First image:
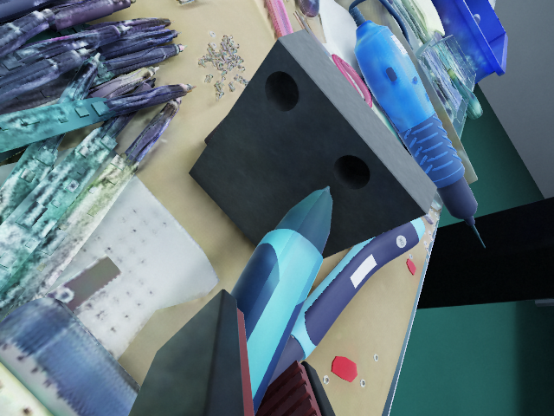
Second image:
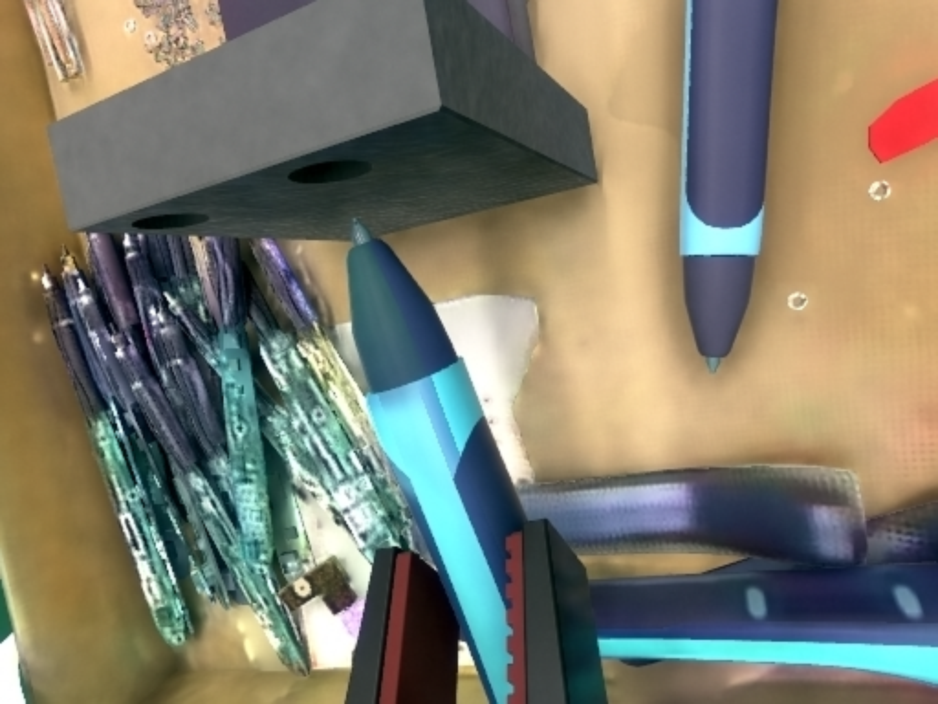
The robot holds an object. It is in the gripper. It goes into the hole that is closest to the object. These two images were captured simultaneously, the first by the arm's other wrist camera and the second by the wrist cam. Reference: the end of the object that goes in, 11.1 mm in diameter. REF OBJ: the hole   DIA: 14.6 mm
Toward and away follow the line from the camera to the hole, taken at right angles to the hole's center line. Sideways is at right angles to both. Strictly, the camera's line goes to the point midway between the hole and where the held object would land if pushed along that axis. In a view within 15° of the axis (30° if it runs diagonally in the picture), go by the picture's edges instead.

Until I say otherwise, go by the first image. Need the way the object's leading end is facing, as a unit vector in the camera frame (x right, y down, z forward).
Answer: [0.47, -0.67, 0.57]
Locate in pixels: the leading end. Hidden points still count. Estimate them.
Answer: (328, 187)
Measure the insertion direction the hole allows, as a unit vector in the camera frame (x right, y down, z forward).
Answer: [0.52, -0.54, 0.66]
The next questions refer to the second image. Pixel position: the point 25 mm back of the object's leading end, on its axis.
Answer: (400, 345)
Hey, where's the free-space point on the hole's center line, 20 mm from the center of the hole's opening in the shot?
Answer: (352, 286)
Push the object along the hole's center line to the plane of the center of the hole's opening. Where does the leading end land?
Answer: (347, 179)
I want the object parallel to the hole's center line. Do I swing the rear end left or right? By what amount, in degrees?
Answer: 10 degrees left
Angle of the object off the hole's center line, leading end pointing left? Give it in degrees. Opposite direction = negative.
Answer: +10
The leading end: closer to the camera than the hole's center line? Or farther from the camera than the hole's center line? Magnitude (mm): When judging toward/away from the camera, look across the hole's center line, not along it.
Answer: 6.7 mm farther
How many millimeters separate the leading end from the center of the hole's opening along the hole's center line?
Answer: 7.3 mm
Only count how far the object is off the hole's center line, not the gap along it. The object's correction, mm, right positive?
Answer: -2.6 mm
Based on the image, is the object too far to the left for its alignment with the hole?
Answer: No
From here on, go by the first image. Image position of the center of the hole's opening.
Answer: (351, 172)
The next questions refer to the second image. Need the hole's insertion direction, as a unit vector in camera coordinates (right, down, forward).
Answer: [-0.17, -0.98, -0.08]
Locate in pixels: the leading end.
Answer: (354, 218)
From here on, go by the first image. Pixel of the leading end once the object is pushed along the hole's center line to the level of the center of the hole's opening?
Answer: (335, 178)
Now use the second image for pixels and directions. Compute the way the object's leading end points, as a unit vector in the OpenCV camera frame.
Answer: [-0.33, -0.94, -0.11]
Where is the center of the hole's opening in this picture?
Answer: (331, 172)
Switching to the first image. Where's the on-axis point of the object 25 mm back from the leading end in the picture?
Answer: (300, 233)
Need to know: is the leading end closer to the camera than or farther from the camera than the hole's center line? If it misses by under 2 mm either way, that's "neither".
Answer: farther
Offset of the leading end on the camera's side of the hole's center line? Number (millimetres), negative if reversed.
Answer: -6.4
